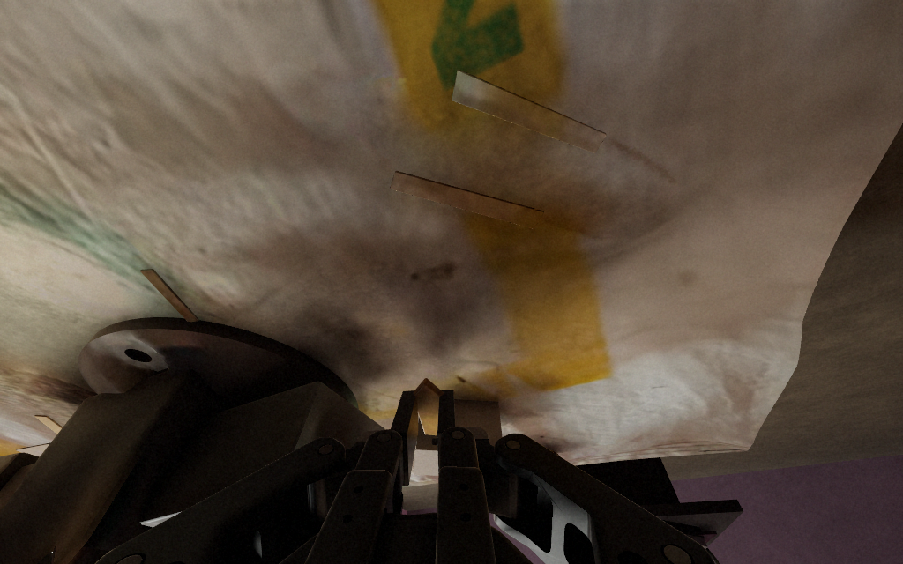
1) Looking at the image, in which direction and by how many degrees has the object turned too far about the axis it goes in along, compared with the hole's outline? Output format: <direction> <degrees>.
clockwise 5
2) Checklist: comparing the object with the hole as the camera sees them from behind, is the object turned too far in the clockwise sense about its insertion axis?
Yes
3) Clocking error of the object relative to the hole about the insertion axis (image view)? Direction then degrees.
CW 5 deg
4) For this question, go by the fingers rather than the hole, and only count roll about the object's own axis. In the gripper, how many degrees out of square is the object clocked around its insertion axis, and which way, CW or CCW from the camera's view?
6° CW
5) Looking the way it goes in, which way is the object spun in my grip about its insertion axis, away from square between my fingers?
Clockwise
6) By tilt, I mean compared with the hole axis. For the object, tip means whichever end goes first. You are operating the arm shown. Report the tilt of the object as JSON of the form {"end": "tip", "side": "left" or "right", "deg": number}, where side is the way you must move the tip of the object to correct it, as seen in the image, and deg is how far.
{"end": "tip", "side": "left", "deg": 6}
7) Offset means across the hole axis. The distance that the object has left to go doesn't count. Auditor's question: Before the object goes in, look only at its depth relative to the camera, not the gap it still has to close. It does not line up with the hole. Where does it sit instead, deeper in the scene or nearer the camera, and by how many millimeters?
Nearer the camera, 1.2 mm
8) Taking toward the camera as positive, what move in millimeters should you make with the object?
-1.2 mm
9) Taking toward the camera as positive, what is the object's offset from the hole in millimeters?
1.2 mm
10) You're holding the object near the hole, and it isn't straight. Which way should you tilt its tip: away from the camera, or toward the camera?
toward
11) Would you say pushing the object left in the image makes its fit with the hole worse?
Yes
